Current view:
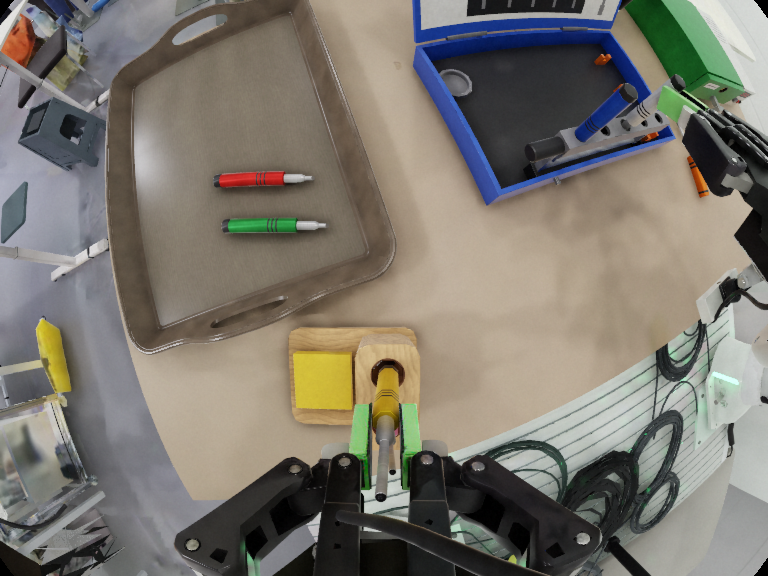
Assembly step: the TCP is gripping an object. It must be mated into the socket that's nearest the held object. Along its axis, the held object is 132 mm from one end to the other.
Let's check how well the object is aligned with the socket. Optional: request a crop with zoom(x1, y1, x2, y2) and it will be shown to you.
zoom(350, 340, 450, 440)
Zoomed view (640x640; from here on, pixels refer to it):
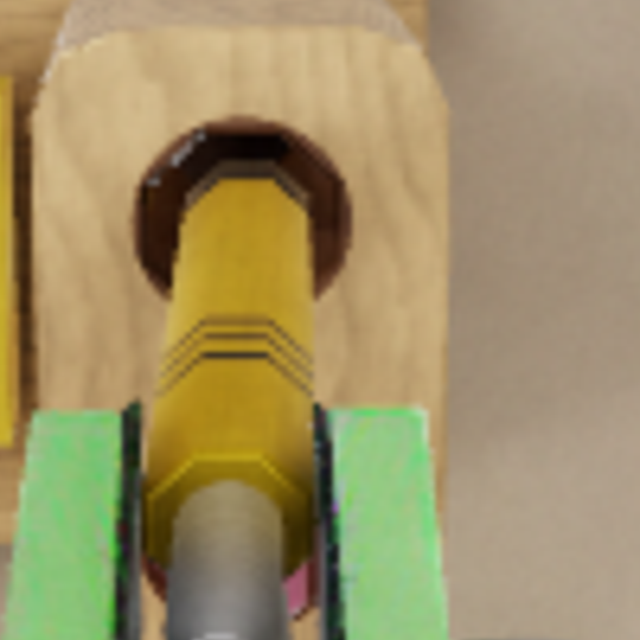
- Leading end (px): (247, 215)
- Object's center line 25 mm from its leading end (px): (242, 296)

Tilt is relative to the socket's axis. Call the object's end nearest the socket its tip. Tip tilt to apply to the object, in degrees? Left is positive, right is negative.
+3°

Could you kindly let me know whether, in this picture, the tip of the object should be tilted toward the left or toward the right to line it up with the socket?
The tip should be tilted toward the left.

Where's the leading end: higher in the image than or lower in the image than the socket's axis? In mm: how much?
2 mm higher

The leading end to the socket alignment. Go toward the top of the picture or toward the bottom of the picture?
Down

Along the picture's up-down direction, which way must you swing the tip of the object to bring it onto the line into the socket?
Downward

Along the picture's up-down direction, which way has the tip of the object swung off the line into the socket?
Upward
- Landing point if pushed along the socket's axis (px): (246, 207)

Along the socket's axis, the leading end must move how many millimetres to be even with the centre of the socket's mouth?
Hard to tell from nearly end-on: about 0 to 13 mm. A look from the side would help.
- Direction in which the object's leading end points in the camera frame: [0.03, -0.06, 1.00]
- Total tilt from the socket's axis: 5°
